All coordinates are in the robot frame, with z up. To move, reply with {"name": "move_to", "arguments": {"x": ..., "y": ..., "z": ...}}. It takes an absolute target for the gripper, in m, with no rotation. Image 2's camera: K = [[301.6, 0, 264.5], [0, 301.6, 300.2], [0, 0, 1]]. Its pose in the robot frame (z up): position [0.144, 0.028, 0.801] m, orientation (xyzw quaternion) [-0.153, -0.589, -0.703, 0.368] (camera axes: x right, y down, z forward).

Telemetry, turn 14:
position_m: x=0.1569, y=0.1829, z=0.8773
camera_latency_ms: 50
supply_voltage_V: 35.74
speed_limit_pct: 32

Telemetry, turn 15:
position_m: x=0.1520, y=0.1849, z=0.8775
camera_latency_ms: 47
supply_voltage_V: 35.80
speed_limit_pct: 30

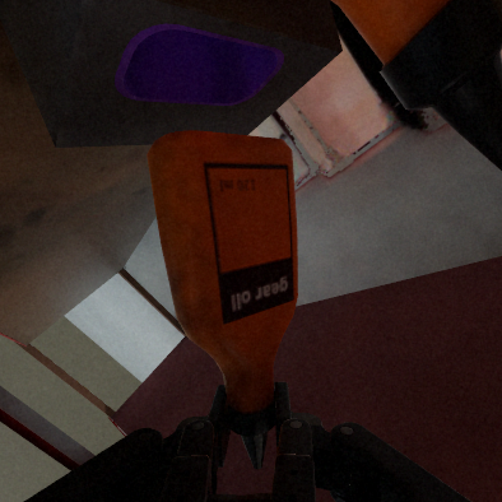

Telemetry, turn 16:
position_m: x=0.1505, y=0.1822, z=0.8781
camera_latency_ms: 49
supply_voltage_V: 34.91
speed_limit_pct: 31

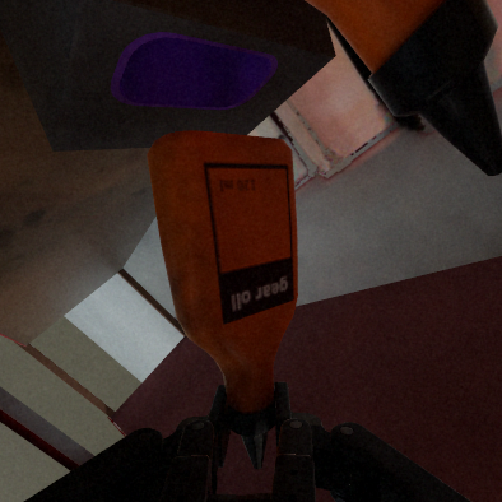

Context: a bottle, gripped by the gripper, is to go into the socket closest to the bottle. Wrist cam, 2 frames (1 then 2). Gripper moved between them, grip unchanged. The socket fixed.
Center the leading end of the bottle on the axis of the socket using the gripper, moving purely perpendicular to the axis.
{"name": "move_to", "arguments": {"x": 0.1507, "y": 0.1821, "z": 0.8780}}

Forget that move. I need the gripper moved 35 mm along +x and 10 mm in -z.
{"name": "move_to", "arguments": {"x": 0.1855, "y": 0.1822, "z": 0.8681}}

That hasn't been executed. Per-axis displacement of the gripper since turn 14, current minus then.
x=-0.0064, y=-0.0007, z=0.0008
